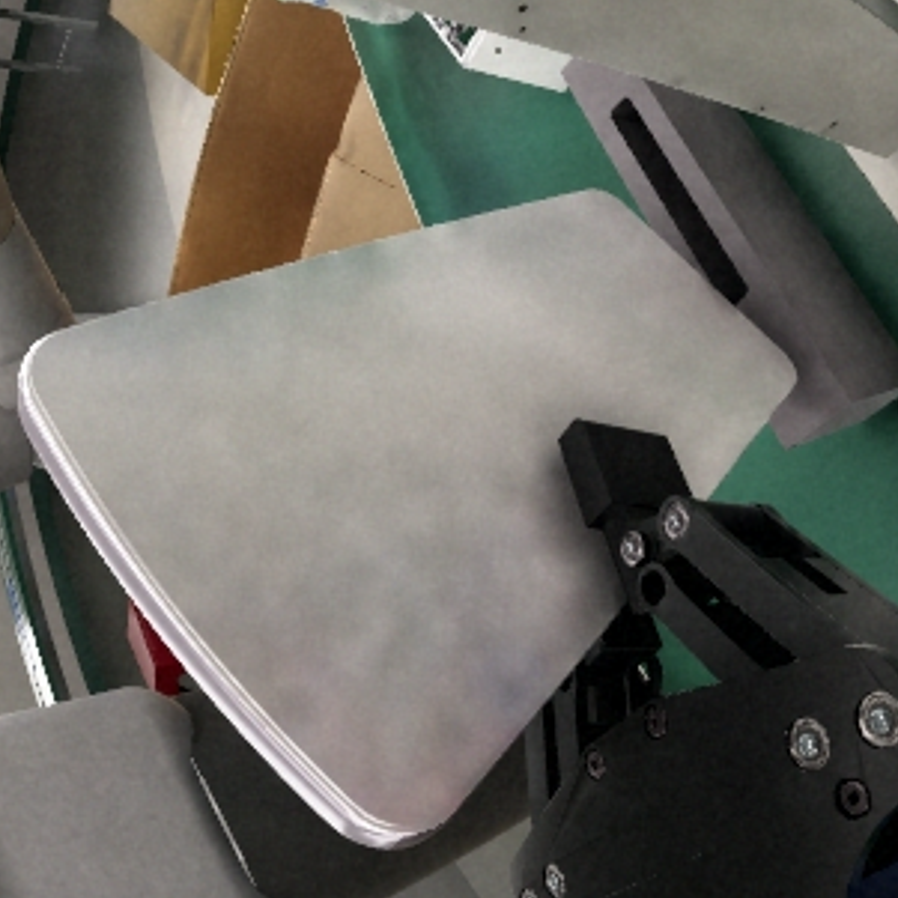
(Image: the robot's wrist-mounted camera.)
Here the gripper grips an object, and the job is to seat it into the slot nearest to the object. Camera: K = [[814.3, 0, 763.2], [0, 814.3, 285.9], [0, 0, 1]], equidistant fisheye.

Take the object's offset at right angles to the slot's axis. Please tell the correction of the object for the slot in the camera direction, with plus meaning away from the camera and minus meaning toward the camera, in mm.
+18.5 mm
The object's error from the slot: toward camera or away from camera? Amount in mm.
Toward camera, 18.5 mm.
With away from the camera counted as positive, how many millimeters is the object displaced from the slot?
-18.5 mm
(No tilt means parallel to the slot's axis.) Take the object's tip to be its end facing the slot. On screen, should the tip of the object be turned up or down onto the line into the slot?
down
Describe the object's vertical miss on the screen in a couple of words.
Too far down
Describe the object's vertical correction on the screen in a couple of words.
Move it up
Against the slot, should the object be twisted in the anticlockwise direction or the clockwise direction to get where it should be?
clockwise
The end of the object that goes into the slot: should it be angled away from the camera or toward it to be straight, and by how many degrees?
Toward the camera, 14°
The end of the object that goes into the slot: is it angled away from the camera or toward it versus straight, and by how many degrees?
Away from the camera, 14°
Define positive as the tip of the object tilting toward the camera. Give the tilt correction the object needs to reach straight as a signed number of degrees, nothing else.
14
